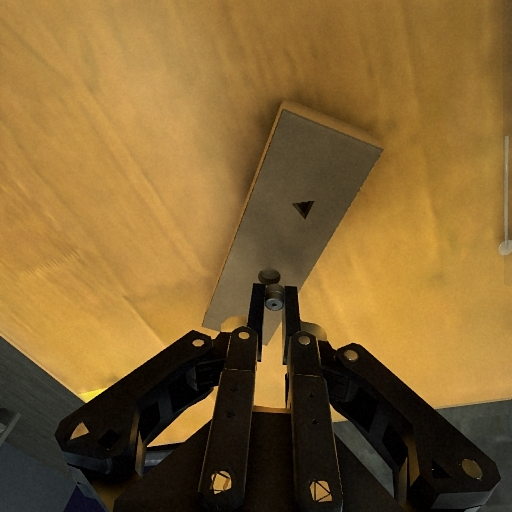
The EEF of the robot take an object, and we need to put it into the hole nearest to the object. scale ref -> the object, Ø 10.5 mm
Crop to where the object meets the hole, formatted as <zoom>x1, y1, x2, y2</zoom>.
<zoom>220, 240, 320, 340</zoom>
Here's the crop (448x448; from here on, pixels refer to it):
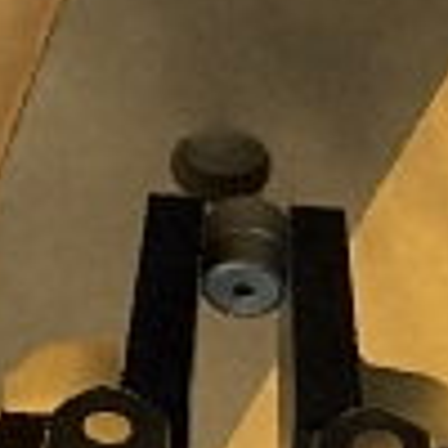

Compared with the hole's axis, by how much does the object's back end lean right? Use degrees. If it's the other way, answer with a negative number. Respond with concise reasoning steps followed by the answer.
Leading end at [247, 223]
10 mm back along its center line: [243, 286]
If it were straight, that would be at [244, 280]
The difference has a component of 0.4 px left
At about 8.47 px/mm, that's 0.4 / 8.47 = 0.0 mm
Its back end leans asin(0.0 / 10) = 0° that way
So: 0

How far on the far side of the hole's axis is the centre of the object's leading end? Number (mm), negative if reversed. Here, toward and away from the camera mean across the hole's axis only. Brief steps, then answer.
Leading end at [247, 223], hole at [220, 167]
Gap along the axis ≈ 18.4 mm
Pushed straight in, it lands at [251, 132]
Its miss has a component of 36.7 px closer to the camera
Scale that way ≈ 5.75 px/mm
Offset = 36.7 / 5.75 = 6.4 mm
So: -6.4
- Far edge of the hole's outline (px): [218, 205]
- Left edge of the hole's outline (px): [170, 163]
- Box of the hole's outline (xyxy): [170, 127, 271, 205]
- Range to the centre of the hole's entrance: 19.6 cm
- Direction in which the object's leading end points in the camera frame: [0.09, -0.66, 0.75]
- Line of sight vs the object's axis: 47°
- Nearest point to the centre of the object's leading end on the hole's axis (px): [213, 259]
